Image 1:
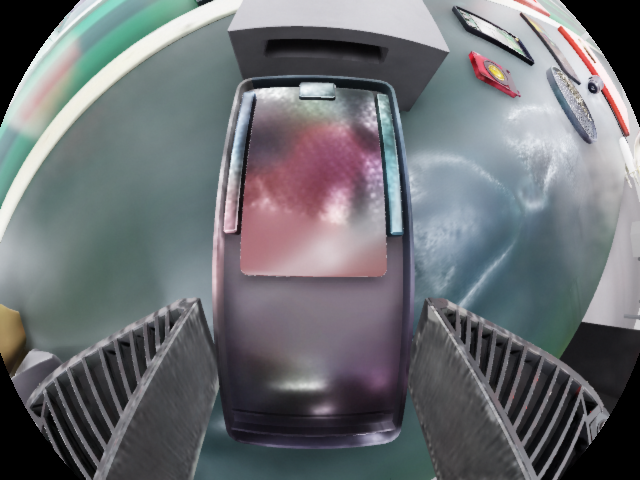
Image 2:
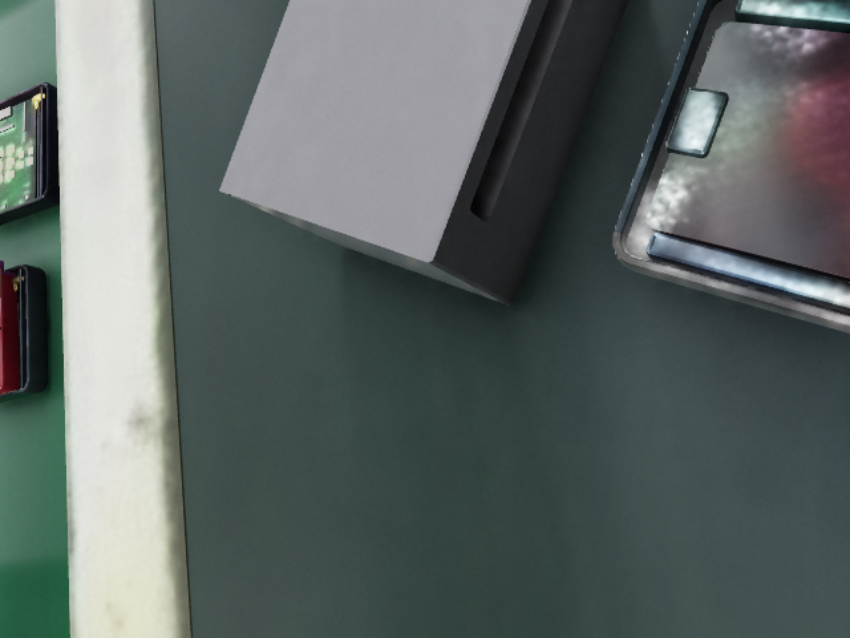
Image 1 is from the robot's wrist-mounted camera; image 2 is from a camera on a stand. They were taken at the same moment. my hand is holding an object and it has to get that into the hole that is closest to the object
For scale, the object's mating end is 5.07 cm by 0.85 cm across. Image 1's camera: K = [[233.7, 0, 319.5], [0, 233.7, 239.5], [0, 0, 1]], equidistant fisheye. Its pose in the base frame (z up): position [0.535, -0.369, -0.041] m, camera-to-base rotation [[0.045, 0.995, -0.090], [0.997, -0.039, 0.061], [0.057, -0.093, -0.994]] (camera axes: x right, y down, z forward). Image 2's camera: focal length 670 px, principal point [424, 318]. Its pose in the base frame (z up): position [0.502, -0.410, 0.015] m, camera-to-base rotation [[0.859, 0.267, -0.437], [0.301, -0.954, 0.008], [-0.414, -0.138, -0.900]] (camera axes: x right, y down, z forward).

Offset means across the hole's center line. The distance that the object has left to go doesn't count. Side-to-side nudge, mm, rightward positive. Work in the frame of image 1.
3.0 mm

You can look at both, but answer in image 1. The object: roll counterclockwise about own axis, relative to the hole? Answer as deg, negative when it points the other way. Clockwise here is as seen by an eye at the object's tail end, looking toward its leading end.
2

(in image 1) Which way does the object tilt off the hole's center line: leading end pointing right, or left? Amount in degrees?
0 degrees

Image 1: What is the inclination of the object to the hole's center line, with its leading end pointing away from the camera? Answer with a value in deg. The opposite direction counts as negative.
1

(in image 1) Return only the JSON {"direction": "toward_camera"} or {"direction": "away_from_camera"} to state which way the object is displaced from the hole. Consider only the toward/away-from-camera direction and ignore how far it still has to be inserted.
{"direction": "toward_camera"}

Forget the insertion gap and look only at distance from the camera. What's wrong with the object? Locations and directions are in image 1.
Too close to the camera.
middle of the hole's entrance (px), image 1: [324, 49]
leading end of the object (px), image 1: [315, 83]
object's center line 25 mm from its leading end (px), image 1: [314, 144]
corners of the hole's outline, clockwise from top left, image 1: [260, 40], [389, 48], [382, 64], [263, 58]
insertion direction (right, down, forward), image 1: [0.02, -1.00, 0.09]
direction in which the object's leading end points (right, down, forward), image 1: [0.01, -0.99, 0.12]
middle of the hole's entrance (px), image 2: [525, 94]
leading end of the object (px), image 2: [658, 124]
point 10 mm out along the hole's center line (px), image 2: [571, 103]
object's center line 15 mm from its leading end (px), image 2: [749, 141]
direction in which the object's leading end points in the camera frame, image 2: [-0.83, -0.32, 0.46]
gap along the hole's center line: 29.0 mm
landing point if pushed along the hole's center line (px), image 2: [508, 94]
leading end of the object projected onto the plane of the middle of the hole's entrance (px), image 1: [317, 36]

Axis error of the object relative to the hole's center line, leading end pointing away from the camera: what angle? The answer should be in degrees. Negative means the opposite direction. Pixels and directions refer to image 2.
1
